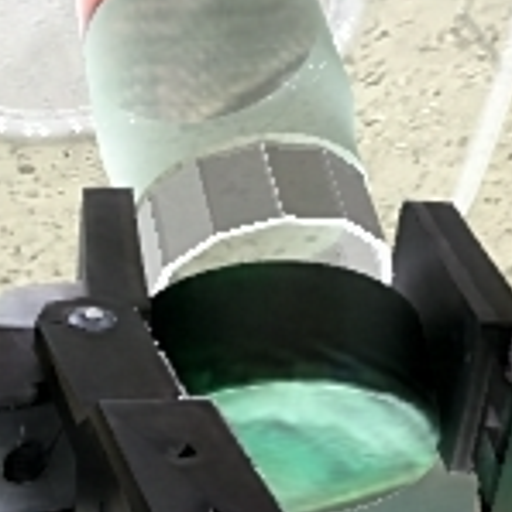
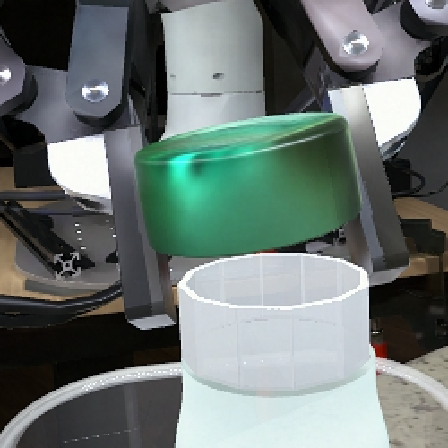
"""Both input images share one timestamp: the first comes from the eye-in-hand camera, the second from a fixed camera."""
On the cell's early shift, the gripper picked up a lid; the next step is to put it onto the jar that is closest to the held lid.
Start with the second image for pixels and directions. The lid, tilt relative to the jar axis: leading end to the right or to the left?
Right
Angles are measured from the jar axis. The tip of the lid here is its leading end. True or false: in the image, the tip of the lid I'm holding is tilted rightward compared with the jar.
True
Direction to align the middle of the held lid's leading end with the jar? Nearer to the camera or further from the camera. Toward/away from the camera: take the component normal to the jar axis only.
Nearer
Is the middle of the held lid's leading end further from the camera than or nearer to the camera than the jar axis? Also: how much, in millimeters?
Further, 2.5 mm
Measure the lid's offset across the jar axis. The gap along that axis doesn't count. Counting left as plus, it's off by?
3.2 mm
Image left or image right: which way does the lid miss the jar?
Image left
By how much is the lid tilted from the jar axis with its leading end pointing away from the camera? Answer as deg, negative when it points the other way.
2
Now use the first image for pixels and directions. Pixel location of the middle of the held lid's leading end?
[267, 345]
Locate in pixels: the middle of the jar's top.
[269, 294]
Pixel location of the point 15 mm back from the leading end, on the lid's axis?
[277, 442]
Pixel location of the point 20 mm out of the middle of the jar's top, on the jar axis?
[302, 413]
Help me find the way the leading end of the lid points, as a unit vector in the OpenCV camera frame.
[0.04, -0.79, 0.61]
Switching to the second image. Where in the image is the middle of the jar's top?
[274, 277]
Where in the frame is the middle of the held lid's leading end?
[254, 222]
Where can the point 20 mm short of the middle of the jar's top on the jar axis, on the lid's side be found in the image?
[270, 173]
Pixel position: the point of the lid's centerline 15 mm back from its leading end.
[241, 145]
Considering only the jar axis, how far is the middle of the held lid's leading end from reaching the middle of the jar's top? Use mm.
10.4 mm
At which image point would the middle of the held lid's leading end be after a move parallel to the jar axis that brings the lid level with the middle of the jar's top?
[257, 274]
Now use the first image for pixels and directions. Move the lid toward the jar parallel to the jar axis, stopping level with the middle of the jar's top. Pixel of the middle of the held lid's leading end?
[251, 284]
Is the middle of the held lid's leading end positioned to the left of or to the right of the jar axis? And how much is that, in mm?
Left, 2.1 mm
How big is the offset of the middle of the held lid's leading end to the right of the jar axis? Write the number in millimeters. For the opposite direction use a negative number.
-2.1
